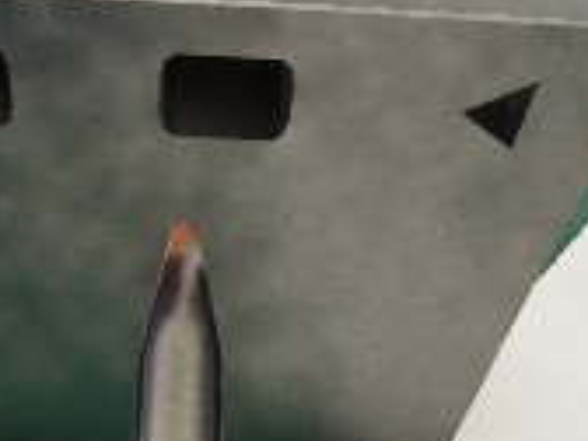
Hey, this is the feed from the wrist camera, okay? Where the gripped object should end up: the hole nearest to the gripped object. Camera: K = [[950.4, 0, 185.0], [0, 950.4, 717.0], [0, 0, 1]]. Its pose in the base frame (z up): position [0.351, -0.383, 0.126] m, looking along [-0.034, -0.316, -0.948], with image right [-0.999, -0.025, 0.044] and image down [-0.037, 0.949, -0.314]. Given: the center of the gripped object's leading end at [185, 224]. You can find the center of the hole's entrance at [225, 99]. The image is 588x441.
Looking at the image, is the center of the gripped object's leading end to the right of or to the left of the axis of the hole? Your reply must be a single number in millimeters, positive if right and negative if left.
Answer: -4.4
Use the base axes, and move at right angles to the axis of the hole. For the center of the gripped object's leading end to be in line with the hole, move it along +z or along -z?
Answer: +z
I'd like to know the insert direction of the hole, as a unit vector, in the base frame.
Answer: [0.00, -1.00, 0.00]
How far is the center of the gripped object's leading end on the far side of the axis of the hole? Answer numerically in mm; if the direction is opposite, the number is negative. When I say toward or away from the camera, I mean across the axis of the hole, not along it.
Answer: 6.0
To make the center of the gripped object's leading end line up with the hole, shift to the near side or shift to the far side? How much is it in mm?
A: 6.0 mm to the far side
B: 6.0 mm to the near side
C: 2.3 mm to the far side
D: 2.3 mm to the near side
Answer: B
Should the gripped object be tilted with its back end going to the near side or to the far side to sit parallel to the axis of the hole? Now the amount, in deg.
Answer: near side, 2 degrees
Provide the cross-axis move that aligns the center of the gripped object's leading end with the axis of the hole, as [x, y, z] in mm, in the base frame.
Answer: [-4.1, 0.0, 6.2]
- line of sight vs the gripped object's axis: 46 degrees
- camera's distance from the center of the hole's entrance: 13.3 cm
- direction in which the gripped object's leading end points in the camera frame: [0.03, -0.96, 0.29]
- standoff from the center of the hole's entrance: 12.6 mm
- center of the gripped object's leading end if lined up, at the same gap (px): [224, 182]
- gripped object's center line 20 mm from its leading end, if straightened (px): [181, 364]
